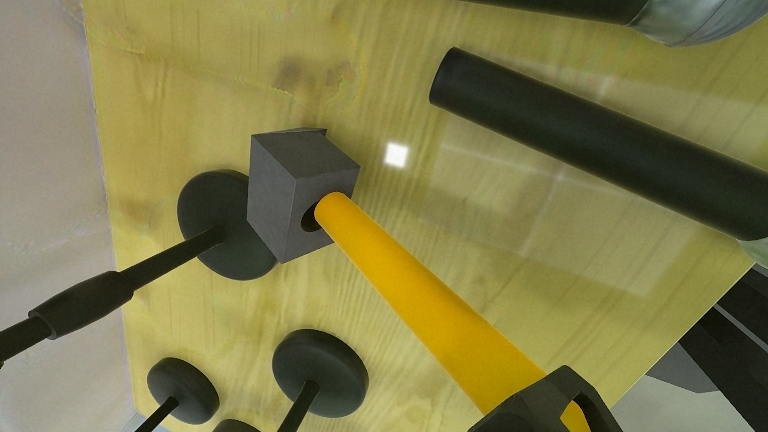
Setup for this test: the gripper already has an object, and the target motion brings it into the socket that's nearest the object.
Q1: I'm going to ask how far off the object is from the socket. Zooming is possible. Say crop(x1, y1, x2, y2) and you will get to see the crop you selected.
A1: crop(250, 130, 430, 310)
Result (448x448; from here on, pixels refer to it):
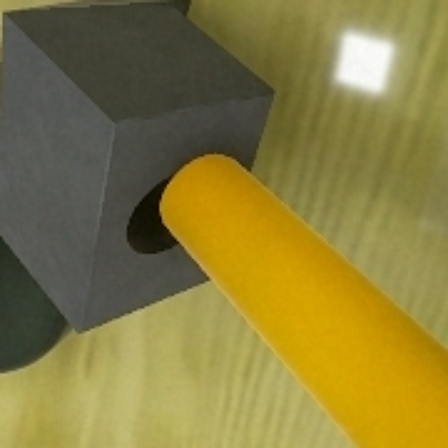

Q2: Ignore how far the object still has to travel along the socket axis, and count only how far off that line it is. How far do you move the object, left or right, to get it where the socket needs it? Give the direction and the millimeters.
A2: 8.7 mm left

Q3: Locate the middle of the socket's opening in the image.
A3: (172, 213)

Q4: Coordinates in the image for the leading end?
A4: (196, 188)

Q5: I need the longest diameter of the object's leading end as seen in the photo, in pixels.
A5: 91

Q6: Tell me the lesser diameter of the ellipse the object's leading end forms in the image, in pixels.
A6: 52

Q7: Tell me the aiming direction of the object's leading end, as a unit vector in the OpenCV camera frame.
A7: [-0.67, -0.61, 0.43]

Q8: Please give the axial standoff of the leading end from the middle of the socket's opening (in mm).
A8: 0.8

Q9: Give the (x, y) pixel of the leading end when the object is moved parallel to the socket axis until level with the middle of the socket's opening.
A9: (194, 186)
